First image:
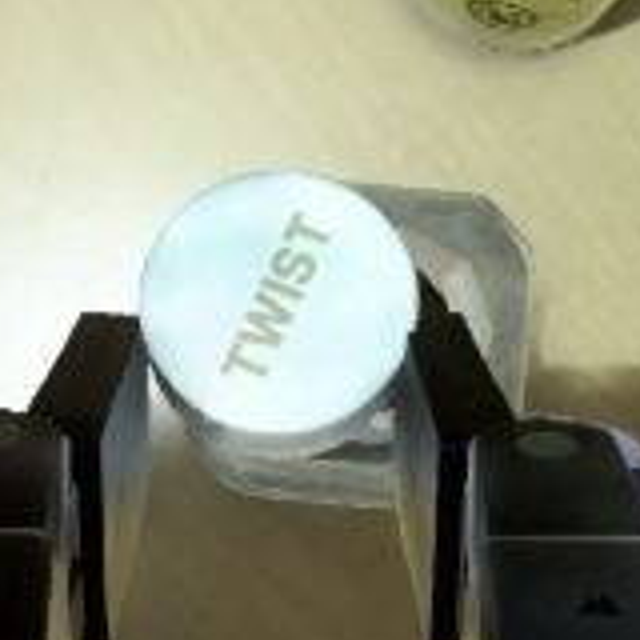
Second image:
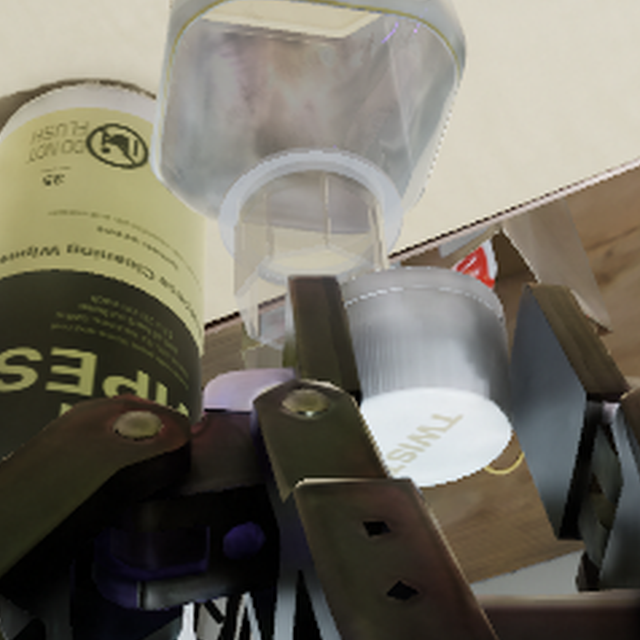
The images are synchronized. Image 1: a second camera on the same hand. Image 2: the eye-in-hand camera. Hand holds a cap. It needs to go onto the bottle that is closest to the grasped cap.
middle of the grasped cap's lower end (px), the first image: [279, 334]
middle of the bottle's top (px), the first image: [390, 328]
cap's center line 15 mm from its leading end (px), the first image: [277, 311]
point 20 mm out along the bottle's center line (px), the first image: [406, 319]
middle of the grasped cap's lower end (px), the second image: [404, 328]
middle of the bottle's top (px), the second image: [315, 303]
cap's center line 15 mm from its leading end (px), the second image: [413, 406]
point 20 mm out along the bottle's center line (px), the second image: [320, 396]
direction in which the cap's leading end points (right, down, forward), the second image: [0.00, -0.73, 0.68]
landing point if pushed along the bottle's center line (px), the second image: [401, 302]
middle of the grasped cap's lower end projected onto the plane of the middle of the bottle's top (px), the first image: [280, 336]
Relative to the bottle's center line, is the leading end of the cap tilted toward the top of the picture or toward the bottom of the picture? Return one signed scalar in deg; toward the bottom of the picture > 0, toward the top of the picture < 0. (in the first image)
7
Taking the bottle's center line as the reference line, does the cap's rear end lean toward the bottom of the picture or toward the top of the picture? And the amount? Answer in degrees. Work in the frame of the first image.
7° up
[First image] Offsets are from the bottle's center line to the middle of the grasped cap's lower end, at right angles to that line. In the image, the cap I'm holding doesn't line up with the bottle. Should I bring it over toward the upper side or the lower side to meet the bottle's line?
upper
